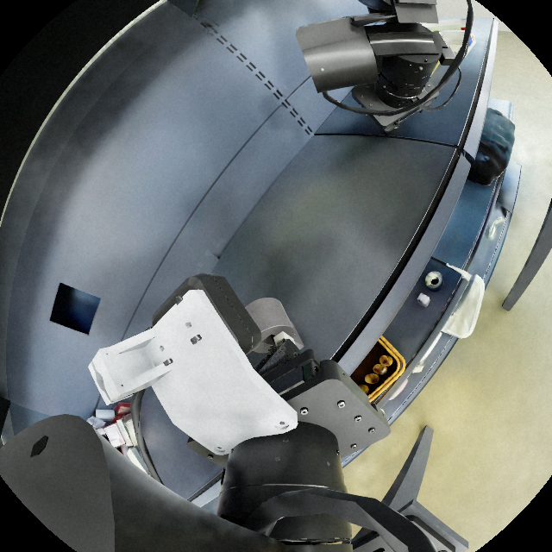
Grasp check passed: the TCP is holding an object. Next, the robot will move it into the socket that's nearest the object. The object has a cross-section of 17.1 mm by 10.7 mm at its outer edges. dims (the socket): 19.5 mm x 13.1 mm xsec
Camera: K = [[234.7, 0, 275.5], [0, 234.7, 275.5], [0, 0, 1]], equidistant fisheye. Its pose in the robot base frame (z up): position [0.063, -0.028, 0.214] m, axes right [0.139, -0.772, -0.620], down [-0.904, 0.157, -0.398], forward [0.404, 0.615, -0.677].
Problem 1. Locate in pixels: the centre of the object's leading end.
(283,337)
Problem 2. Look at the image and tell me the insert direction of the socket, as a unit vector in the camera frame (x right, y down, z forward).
[-0.34, -0.64, 0.69]
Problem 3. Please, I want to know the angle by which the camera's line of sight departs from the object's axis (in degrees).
53°
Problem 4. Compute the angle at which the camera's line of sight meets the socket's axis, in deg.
60°
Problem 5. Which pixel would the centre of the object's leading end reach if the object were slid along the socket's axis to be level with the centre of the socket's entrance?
(281,334)
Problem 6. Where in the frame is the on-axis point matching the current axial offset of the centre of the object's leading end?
(274,344)
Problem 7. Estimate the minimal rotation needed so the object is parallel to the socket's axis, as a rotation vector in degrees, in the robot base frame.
[6, -8, 1]
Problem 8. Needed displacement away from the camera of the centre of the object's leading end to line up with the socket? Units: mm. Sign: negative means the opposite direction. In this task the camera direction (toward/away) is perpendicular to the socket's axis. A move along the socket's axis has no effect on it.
4
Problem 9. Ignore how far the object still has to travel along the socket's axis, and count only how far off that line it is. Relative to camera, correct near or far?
Far
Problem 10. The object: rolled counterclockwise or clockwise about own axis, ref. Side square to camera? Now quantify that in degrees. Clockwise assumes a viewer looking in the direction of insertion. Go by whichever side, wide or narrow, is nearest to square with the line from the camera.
counterclockwise, 25°
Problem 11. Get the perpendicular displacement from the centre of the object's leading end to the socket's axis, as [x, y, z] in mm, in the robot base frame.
[-6.1, 8.5, 0.8]
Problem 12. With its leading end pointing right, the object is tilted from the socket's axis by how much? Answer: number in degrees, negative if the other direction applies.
5
